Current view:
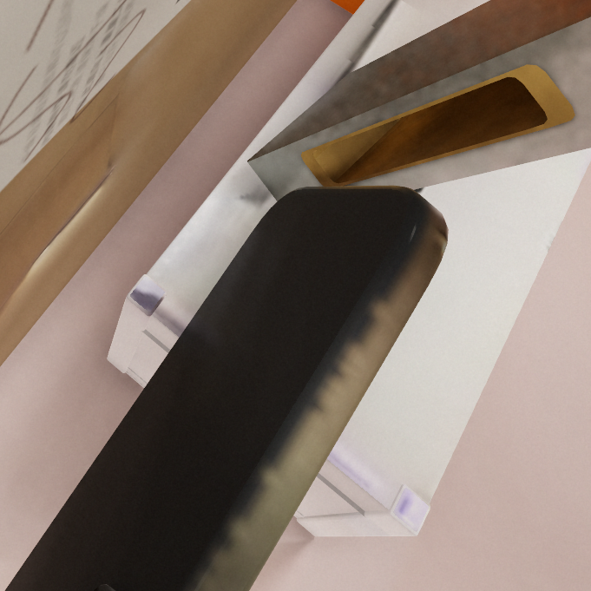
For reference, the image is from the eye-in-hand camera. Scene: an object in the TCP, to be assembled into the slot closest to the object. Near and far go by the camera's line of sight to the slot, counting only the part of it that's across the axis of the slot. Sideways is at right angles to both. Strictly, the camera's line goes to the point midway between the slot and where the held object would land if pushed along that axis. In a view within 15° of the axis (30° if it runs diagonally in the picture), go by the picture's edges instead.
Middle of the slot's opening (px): (407, 140)
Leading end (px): (360, 195)
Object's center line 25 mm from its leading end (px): (302, 284)
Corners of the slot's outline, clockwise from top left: (310, 152), (515, 73), (552, 122), (334, 185)
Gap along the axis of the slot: 10.7 mm
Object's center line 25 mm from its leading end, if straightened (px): (290, 264)
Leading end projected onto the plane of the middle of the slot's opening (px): (387, 168)

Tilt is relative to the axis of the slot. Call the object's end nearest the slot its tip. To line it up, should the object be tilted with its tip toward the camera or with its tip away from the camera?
Tilt it 13° with its tip away from the camera.

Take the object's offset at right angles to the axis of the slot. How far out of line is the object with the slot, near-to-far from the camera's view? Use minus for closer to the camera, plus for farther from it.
+14.5 mm

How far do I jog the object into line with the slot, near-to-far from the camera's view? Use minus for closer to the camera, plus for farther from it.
-14.5 mm

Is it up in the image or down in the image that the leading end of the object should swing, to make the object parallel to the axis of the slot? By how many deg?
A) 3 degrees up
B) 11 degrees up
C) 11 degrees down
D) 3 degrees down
C

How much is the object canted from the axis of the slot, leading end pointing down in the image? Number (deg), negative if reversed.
-11

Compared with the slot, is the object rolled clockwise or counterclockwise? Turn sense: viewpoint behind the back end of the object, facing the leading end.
Clockwise

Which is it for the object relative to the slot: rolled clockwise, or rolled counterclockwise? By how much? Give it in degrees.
2 degrees clockwise
